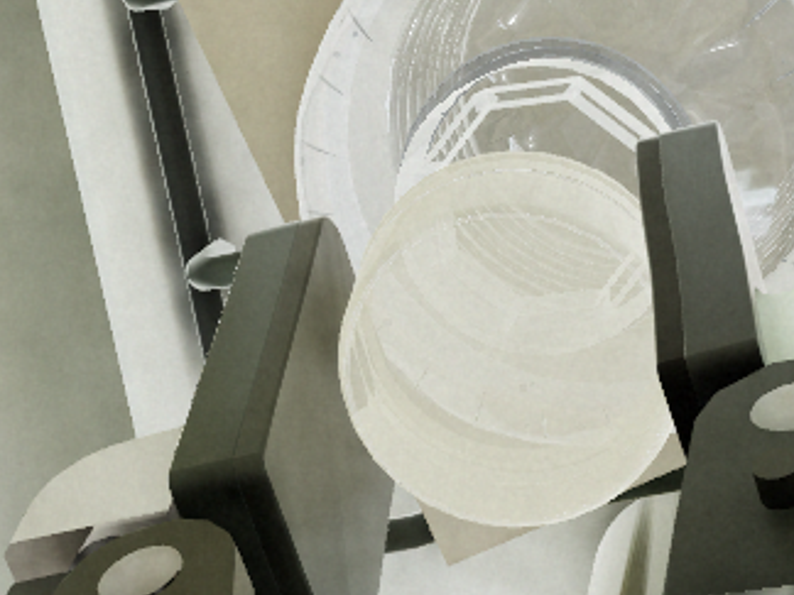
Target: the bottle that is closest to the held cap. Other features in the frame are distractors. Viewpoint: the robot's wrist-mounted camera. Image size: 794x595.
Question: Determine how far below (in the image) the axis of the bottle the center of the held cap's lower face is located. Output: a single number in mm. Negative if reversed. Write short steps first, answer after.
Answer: Leading end at (519, 310), bottle at (538, 209)
Gap along the axis ≈ 4.1 mm
Pushed straight on, it lands at (525, 301)
Its miss has a component of 92.6 px down in the image
Scale that way ≈ 11.68 px/mm
Offset = 92.6 / 11.68 = 7.9 mm
Answer: 7.9
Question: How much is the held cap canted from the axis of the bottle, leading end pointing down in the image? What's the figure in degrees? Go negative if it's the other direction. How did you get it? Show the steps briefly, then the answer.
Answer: Leading end at (519, 310)
10 mm back along its center line: (512, 356)
If it were straight, that would be at (505, 334)
The difference has a component of 22.5 px down in the image
At about 12.78 px/mm, that's 22.5 / 12.78 = 1.8 mm
Its tail end leans asin(1.8 / 10) = 10° that way, so its leading end points up in the image
Answer: -10
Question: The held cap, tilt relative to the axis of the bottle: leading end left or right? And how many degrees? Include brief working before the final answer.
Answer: Leading end at (519, 310)
10 mm back along its center line: (512, 356)
If it were straight, that would be at (505, 334)
The difference has a component of 6.1 px right
At about 12.79 px/mm, that's 6.1 / 12.79 = 0.5 mm
Its tail end leans asin(0.5 / 10) = 3° that way, so its leading end points left
Answer: left, 3°
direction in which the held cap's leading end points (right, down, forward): [0.06, -0.21, 0.98]
